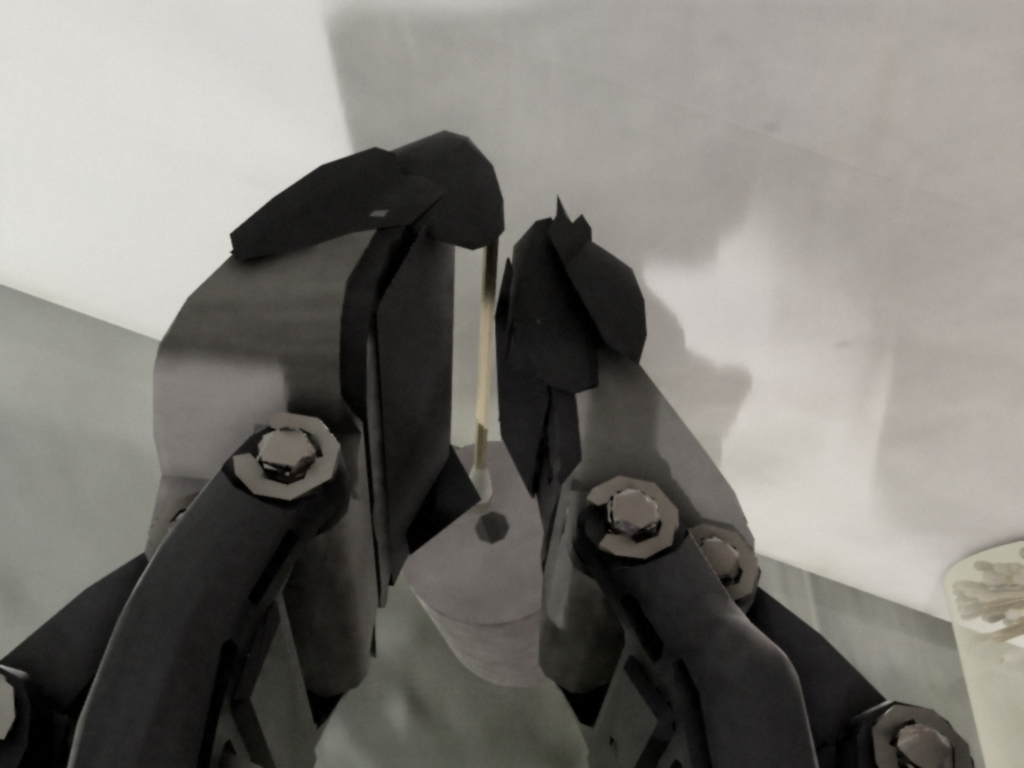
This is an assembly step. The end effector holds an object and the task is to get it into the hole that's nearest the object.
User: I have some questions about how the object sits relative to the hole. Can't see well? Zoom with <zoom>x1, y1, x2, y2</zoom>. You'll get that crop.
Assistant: <zoom>370, 390, 630, 650</zoom>
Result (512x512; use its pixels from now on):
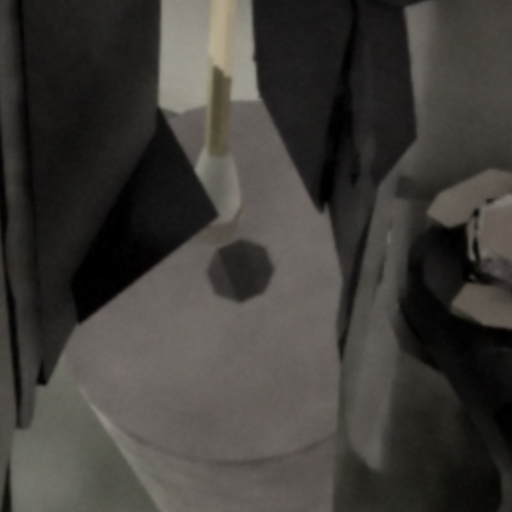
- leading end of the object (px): (212, 234)
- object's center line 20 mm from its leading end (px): (219, 97)
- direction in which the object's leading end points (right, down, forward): [-0.06, 0.68, 0.73]
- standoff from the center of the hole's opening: 17.0 mm
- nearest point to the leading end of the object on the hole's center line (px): (215, 202)
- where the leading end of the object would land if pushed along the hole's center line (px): (237, 300)
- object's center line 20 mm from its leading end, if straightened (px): (176, 141)
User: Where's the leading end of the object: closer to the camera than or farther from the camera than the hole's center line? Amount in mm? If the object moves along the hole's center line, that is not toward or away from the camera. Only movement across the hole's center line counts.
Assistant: 2.9 mm closer
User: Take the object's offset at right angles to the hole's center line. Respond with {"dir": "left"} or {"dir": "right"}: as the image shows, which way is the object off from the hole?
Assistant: {"dir": "left"}
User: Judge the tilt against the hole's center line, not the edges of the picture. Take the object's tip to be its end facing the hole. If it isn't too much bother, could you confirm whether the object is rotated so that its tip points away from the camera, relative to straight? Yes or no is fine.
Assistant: No
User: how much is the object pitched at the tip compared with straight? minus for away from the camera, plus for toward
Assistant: +9°
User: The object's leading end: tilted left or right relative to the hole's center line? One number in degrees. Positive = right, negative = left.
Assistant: -14
